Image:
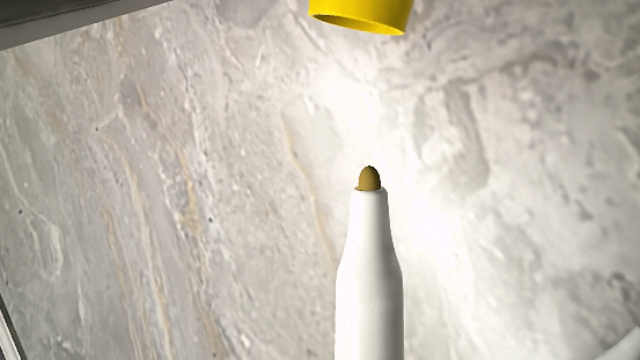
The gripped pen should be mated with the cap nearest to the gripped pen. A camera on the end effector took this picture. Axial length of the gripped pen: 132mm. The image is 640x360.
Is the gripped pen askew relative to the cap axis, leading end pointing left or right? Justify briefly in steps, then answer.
Leading end at x=369, y=165
20 mm back along its center line: x=369, y=330
If it were straight, that would be at x=336, y=332
The difference has a component of 32.9 px right
At about 8.44 px/mm, that's 32.9 / 8.44 = 3.9 mm
Its tail end leans asin(3.9 / 20) = 11° that way, so its leading end points left
=> Left
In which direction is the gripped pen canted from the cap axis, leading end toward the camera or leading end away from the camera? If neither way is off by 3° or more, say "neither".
Toward
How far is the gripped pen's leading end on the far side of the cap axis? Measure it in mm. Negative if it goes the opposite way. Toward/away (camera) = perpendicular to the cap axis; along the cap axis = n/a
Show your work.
Leading end at x=369, y=165, cap at x=356, y=24
Gap along the axis ≈ 14.9 mm
Pushed straight in, it lands at x=395, y=32
Its miss has a component of 0.2 px away from the camera
Scale that way ≈ 1.05 px/mm
Offset = 0.2 / 1.05 = 0.2 mm
=> 0.2
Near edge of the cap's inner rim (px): x=356, y=19
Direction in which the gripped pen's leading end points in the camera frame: [-0.01, -0.97, -0.24]
